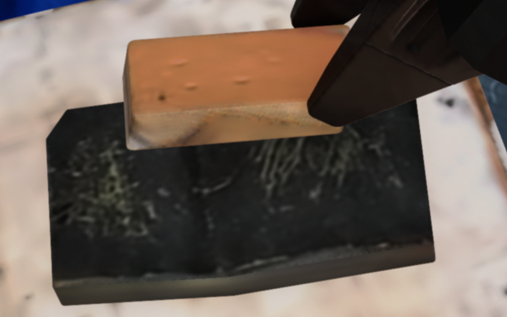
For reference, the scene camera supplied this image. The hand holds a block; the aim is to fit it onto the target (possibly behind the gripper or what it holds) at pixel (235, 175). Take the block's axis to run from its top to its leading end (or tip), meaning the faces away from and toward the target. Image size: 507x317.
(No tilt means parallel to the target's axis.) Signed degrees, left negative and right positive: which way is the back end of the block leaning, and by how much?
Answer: +6°
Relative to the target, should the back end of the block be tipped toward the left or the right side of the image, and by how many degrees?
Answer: Toward the left side, 6 degrees
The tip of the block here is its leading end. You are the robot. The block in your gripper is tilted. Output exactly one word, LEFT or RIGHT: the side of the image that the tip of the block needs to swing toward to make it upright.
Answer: RIGHT
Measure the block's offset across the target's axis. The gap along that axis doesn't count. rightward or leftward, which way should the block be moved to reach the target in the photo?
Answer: leftward
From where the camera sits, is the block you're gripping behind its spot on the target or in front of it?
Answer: Behind
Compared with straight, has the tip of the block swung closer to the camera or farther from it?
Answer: closer
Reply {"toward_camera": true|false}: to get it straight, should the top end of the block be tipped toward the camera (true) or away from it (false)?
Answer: {"toward_camera": true}
